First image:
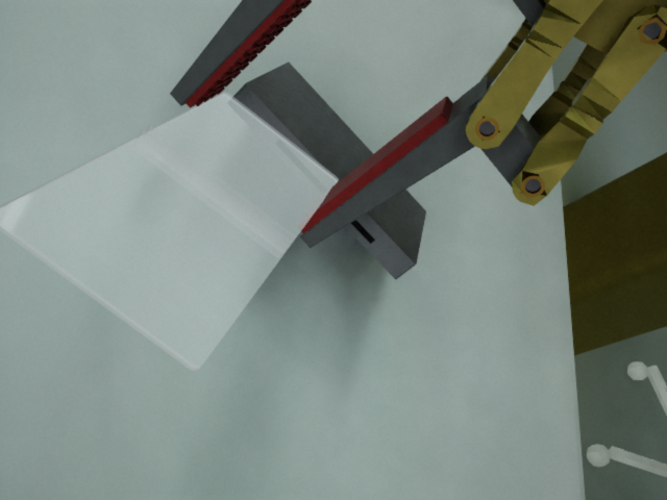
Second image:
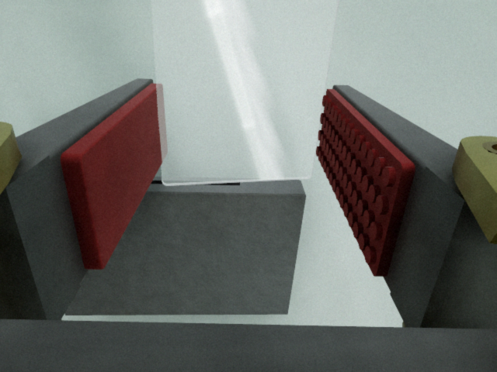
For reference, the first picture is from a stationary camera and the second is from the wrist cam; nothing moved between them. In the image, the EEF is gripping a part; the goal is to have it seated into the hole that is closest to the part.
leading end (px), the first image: [281, 136]
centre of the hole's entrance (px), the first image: [325, 192]
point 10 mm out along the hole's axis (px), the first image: [319, 201]
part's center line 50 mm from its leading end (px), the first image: [223, 185]
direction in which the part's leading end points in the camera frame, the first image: [0.24, -0.42, 0.88]
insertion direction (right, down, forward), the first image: [0.19, -0.39, 0.90]
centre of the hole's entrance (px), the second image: [165, 182]
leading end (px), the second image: [240, 181]
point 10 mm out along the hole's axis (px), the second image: [162, 154]
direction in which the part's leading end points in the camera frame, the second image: [-0.06, 0.89, 0.45]
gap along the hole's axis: 3 mm
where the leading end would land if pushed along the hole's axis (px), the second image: [239, 189]
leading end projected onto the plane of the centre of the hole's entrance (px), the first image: [284, 134]

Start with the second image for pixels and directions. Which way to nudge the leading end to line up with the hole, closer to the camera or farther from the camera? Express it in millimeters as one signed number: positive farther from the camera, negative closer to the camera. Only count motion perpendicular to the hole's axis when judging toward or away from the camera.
5

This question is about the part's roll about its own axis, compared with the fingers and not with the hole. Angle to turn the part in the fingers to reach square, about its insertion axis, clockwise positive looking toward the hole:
+13°

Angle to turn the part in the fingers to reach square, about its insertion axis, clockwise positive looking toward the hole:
+13°

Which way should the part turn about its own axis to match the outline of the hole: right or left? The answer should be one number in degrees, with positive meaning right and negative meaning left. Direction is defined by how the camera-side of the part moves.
-10

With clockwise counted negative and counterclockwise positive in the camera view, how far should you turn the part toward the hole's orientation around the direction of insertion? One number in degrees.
-10°

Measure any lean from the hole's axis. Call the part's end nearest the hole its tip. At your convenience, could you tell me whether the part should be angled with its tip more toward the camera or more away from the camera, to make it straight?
Away

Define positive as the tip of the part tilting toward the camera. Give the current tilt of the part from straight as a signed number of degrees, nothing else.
3

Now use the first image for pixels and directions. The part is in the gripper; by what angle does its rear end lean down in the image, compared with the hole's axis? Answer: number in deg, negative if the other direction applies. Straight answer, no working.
2
